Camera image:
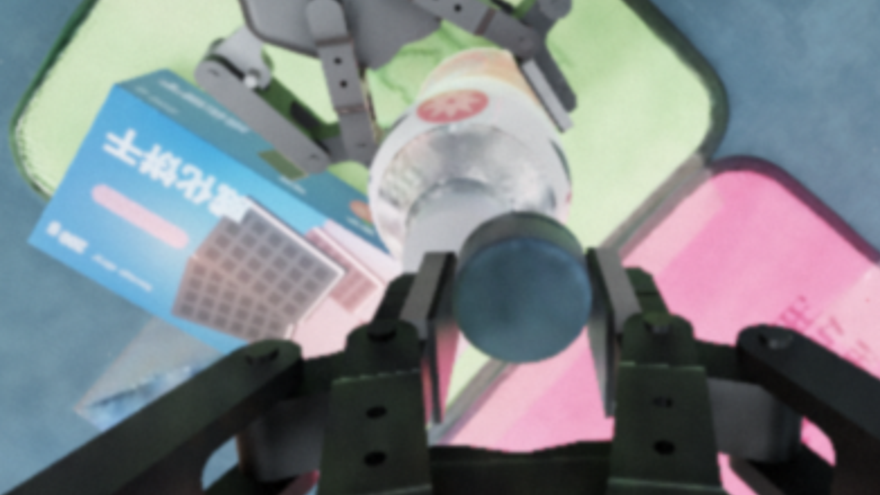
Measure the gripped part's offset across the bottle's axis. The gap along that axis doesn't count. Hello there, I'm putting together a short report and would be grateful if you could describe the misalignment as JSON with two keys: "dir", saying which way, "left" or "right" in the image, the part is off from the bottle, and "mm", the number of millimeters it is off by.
{"dir": "right", "mm": 16.1}
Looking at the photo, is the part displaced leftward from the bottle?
No
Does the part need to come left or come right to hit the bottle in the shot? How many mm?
Left, 16.1 mm
